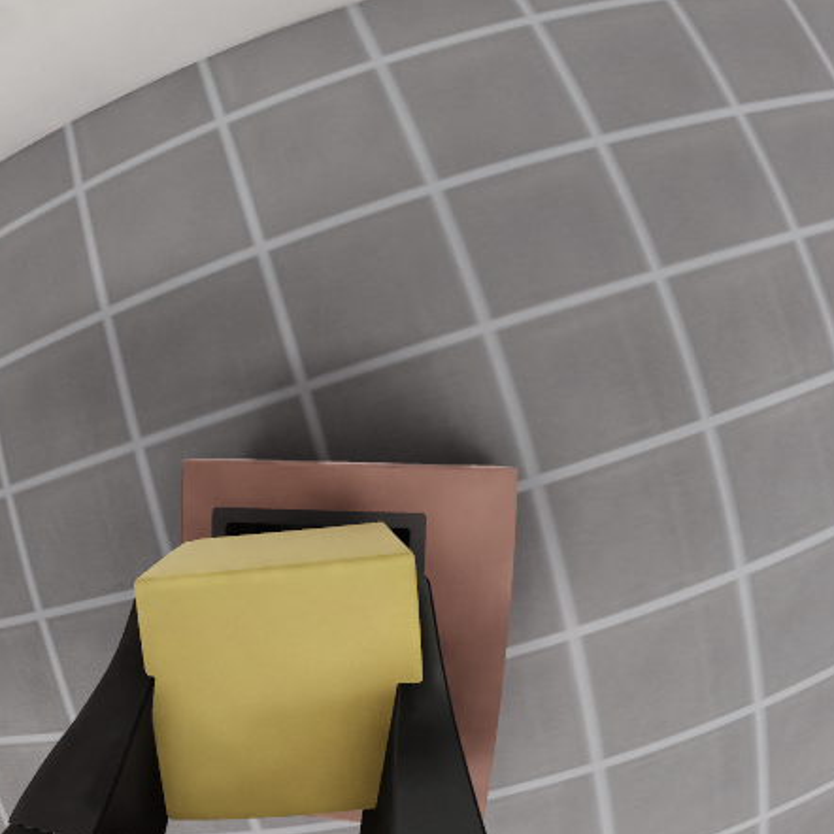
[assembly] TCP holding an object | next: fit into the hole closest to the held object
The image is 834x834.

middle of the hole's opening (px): (312, 617)
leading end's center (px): (292, 627)
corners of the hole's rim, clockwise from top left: (225, 519), (411, 528), (400, 712), (223, 693)
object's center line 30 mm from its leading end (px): (284, 689)
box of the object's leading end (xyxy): [186, 521, 395, 721]
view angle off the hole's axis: 19°
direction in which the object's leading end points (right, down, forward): [0.05, 0.01, 1.00]
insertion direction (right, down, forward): [0.24, 0.01, 0.97]
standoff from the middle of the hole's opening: 8.9 mm
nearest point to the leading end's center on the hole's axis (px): (301, 629)
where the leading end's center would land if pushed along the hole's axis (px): (303, 615)
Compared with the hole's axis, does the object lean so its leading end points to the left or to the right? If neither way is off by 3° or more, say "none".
left
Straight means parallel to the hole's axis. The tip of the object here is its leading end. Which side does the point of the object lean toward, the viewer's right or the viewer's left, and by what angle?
The viewer's left, 12°
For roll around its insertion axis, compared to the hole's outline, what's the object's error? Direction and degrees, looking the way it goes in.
Counterclockwise 6°
